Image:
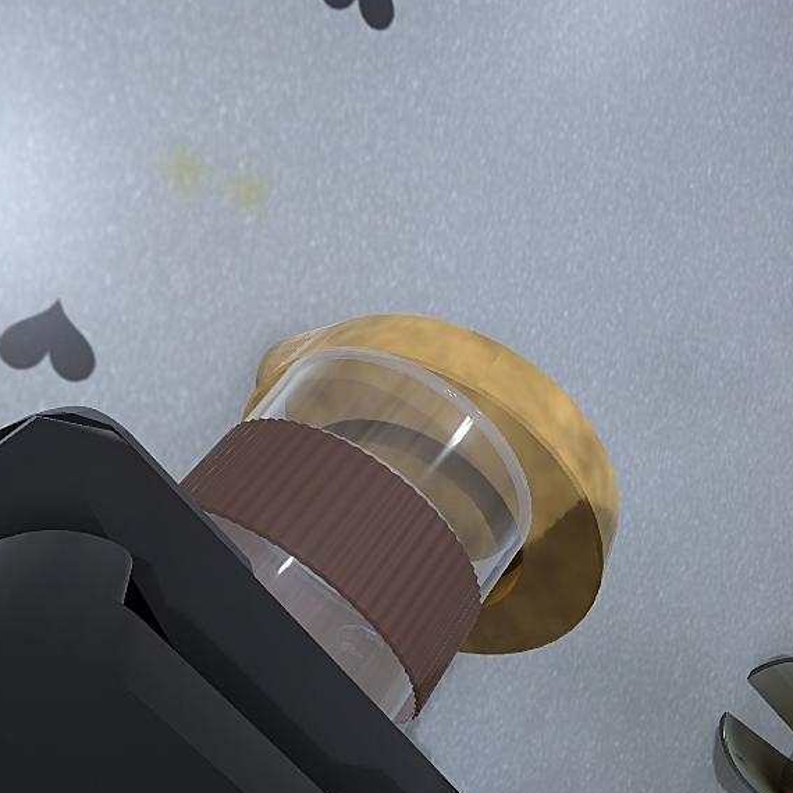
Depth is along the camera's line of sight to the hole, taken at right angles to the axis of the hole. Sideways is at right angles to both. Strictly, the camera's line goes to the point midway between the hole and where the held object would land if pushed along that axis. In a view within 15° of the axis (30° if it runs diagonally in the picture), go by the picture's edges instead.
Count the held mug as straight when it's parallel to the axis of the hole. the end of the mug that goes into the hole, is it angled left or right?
right
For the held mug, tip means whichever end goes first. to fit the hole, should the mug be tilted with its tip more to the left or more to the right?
left
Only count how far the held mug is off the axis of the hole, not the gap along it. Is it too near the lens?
Yes
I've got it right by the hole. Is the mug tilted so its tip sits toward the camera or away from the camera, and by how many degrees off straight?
Tip toward the camera, 7.7°
